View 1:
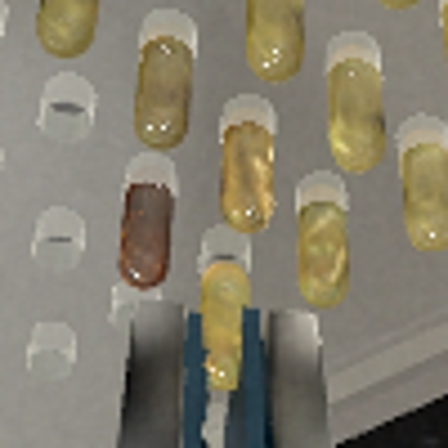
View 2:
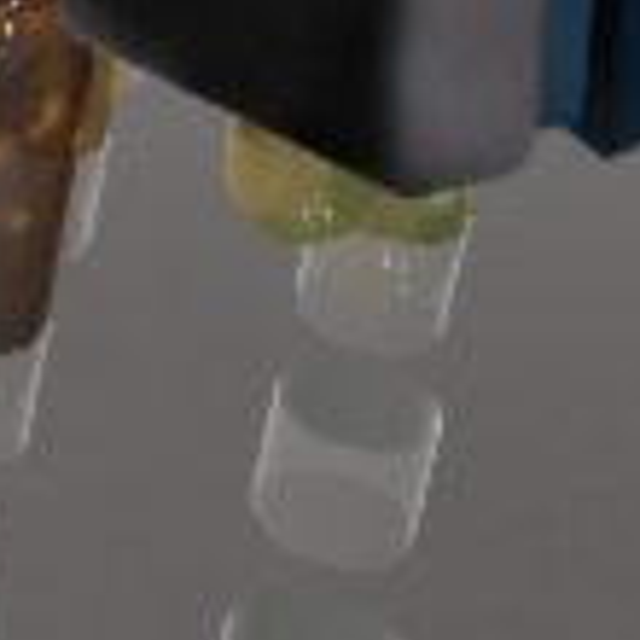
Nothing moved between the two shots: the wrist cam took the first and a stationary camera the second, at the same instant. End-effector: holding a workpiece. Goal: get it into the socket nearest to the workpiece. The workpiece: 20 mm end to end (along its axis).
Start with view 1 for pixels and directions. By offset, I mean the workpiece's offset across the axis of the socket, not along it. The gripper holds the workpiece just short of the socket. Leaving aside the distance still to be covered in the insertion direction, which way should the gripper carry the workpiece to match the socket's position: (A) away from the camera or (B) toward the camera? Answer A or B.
A
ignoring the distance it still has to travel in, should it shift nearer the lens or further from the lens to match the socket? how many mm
further from the lens, 5.1 mm
